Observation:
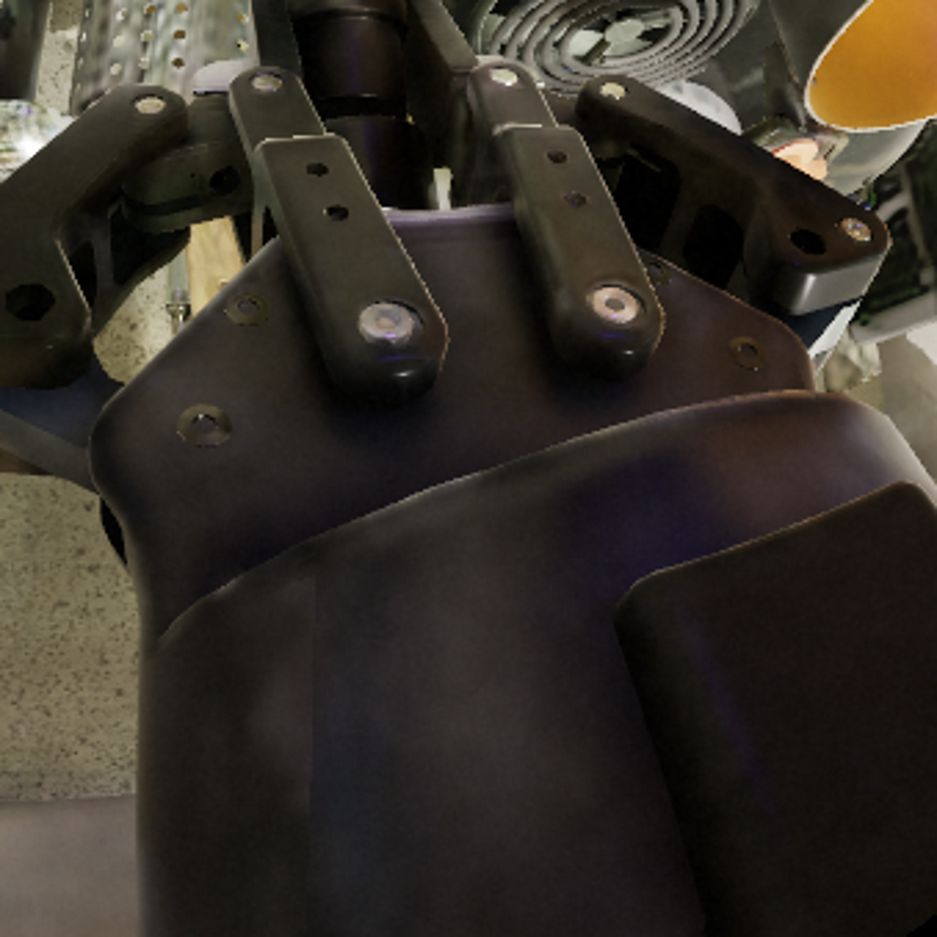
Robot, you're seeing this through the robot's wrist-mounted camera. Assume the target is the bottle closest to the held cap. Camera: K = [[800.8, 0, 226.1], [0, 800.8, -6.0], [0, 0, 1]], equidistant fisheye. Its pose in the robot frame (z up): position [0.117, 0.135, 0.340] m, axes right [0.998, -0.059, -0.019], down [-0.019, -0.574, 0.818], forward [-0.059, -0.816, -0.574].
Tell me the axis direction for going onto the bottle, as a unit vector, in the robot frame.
[0.00, 0.00, -1.00]
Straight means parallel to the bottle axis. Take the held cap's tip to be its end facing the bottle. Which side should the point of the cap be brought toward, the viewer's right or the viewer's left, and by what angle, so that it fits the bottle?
The viewer's right, 3°
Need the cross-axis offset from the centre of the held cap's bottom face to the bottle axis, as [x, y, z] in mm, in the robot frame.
[-0.7, -0.3, 0.0]
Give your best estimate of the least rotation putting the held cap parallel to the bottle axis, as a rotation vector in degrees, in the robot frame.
[2, -2, 0]
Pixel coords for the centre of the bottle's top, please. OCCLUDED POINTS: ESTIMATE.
[348, 123]
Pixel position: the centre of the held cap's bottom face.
[353, 148]
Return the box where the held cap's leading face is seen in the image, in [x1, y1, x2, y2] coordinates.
[278, 112, 428, 179]
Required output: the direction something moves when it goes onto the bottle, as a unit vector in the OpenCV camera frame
[0.02, -0.82, 0.57]
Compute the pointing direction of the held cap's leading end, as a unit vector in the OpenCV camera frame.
[-0.02, -0.80, 0.60]
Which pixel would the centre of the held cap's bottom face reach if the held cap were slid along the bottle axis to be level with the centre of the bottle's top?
[352, 123]
